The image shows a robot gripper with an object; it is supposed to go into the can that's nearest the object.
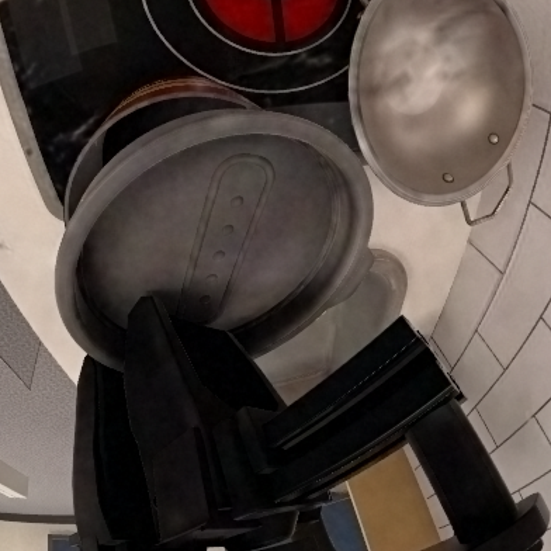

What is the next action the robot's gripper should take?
Swing the object's tail end 10.4° left and 8.1° to the near side, pivoting on its leading end. Move the object 0.4 cm left and 0.1 cm to the far side. Then guide it straight in.
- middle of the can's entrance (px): [192, 222]
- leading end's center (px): [216, 251]
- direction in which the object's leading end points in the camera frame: [-0.36, -0.70, 0.61]
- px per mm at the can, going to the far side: 3.5
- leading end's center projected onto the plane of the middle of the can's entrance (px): [207, 216]
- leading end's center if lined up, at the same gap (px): [198, 258]
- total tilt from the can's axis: 13.2°
